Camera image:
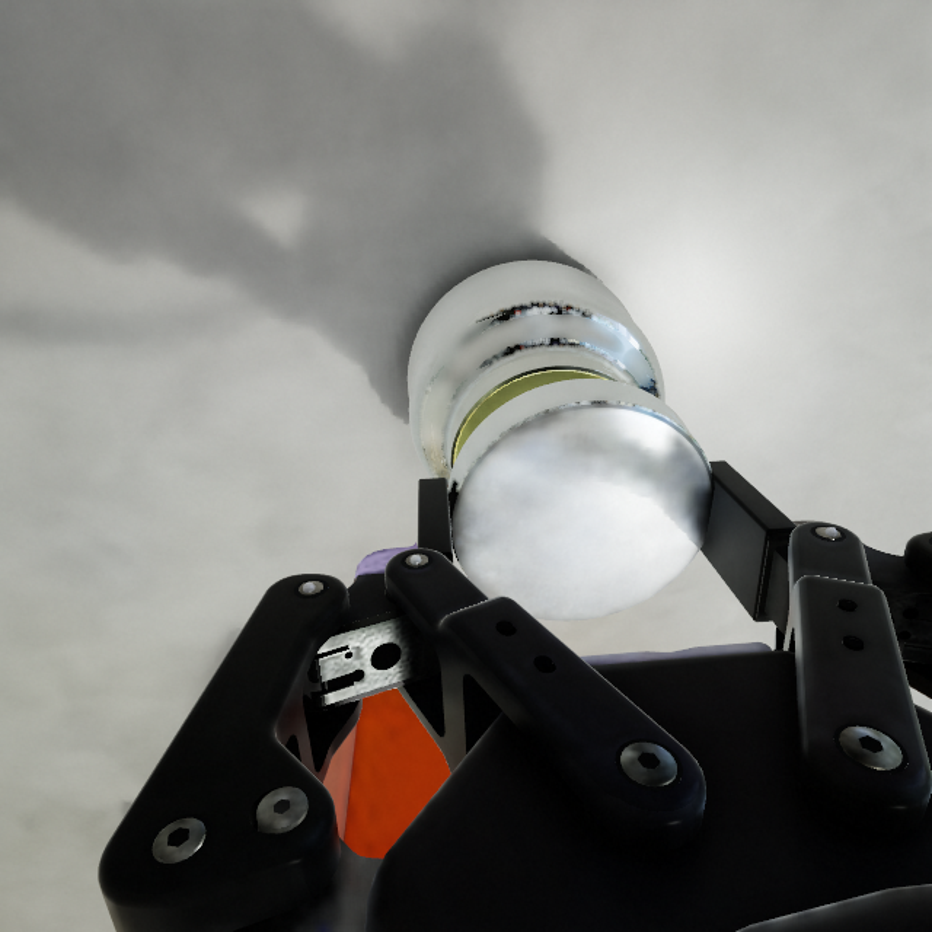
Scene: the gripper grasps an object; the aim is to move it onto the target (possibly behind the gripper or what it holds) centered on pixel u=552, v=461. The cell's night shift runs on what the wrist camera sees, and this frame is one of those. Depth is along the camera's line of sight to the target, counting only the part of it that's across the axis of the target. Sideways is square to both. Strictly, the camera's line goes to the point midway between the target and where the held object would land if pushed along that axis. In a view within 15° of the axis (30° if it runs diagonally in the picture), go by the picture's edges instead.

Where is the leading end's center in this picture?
[573, 494]
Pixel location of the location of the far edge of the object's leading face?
[603, 583]
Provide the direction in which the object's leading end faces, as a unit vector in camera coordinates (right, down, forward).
[-0.07, -0.51, 0.86]
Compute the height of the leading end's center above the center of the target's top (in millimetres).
20.9 mm
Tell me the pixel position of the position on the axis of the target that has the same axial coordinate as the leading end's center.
[567, 504]
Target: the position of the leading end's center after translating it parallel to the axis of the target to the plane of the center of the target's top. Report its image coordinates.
[558, 452]
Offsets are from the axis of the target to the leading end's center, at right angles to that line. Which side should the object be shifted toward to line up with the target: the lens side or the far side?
the far side
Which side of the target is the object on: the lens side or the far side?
the lens side
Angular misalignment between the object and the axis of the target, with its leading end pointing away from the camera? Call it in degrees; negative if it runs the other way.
1
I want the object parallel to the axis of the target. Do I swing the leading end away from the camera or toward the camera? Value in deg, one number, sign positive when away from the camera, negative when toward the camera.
-1
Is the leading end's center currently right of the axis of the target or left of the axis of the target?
Right
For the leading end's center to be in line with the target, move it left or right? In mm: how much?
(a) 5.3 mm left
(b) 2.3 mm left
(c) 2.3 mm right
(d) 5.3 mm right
b
